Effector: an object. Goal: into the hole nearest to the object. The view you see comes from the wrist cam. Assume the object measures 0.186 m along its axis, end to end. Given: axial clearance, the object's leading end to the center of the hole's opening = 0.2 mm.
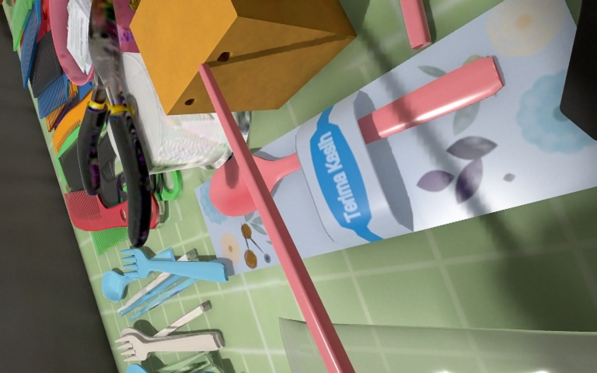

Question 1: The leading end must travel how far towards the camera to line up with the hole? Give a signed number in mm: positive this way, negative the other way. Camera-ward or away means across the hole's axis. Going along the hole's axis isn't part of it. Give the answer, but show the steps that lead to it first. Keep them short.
Leading end at (203, 66), hole at (224, 57)
Gap along the axis ≈ 0.2 mm
Pushed straight in, it lands at (202, 66)
Its miss has a component of 0.0 px farther from the camera
Scale that way ≈ 1.61 px/mm
Offset = 0.0 / 1.61 = 0.0 mm
So: 0.0
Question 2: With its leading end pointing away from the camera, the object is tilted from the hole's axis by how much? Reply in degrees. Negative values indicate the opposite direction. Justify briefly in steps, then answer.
If it were straight, the object would be seen about 60° from end-on
It's seen about 54° from end-on
Its tail end leans 60 - 54 = 6° closer to the camera, so its leading end points farther from the camera
So: 6
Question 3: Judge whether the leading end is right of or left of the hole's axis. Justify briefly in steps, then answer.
Leading end at (203, 66), hole at (224, 57)
Gap along the axis ≈ 0.2 mm
Pushed straight in, it lands at (202, 66)
Its miss has a component of 23.8 px left
Scale that way ≈ 2.97 px/mm
Offset = 23.8 / 2.97 = 8.0 mm
So: left
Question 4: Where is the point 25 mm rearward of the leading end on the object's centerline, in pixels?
(231, 128)
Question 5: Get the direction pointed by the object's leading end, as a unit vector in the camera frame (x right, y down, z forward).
[-0.42, -0.87, 0.26]
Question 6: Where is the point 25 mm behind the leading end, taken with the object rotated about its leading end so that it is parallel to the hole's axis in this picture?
(231, 131)
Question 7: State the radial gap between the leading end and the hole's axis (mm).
8.0
